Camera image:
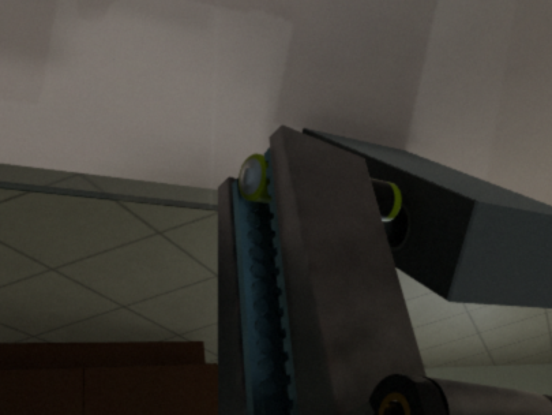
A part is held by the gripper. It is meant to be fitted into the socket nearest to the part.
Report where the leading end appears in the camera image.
[388, 202]
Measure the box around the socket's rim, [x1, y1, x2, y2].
[383, 206, 408, 247]
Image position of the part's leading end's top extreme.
[391, 182]
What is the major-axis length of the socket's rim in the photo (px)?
42 px
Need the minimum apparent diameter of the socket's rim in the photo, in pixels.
24 px
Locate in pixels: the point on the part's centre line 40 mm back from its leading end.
[262, 178]
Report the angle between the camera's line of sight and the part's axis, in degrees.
44°
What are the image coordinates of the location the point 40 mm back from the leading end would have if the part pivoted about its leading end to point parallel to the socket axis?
[245, 178]
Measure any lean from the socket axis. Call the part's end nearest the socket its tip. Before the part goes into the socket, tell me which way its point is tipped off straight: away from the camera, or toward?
Away
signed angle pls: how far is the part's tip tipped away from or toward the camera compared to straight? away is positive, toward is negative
+11°
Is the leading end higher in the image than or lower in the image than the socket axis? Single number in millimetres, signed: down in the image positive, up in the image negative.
-6.0
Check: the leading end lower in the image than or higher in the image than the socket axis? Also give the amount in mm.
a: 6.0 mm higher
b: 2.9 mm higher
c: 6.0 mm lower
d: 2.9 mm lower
a
